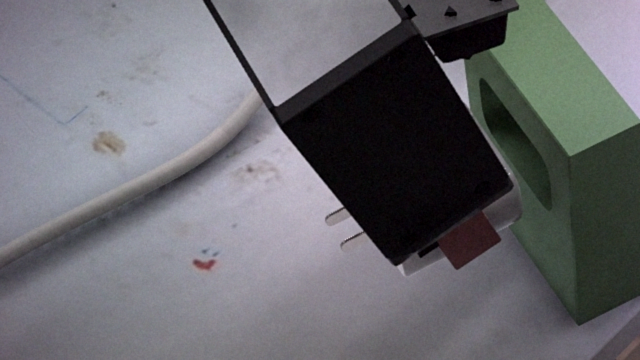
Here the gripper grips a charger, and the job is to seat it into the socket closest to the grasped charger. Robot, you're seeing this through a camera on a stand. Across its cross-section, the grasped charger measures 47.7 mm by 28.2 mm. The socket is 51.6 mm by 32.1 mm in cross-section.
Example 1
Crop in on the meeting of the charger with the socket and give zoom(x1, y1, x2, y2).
zoom(310, 0, 620, 310)
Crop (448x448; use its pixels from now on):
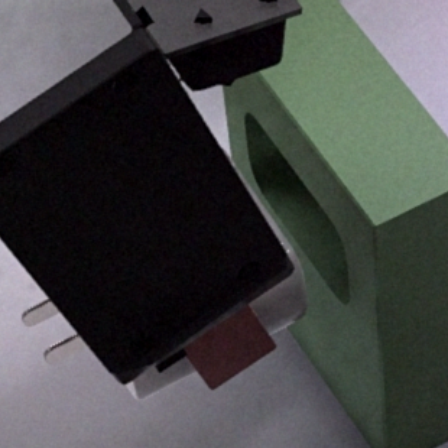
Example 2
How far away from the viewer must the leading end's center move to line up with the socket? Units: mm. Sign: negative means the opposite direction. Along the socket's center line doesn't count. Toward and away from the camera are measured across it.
-0.6
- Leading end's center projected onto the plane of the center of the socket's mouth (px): x=296, y=209
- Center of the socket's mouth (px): x=296, y=208
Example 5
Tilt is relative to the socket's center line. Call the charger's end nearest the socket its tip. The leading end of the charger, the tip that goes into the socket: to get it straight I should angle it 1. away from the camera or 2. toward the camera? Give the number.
1
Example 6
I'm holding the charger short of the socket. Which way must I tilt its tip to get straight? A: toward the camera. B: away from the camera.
B
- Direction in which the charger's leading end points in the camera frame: [0.89, -0.45, 0.10]
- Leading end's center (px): x=264, y=225
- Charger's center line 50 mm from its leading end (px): x=85, y=315
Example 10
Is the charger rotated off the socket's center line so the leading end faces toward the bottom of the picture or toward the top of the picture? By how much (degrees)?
Up, 1°
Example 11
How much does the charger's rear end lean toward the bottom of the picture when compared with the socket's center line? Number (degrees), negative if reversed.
1
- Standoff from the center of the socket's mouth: 9.1 mm
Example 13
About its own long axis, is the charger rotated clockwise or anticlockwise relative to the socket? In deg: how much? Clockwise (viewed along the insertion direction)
Clockwise, 2°
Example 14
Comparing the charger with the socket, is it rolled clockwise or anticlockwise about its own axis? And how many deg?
Clockwise, 2°
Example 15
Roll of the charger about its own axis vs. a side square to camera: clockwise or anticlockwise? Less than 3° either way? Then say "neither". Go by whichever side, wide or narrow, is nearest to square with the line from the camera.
Anticlockwise
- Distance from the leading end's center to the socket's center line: 0.7 mm
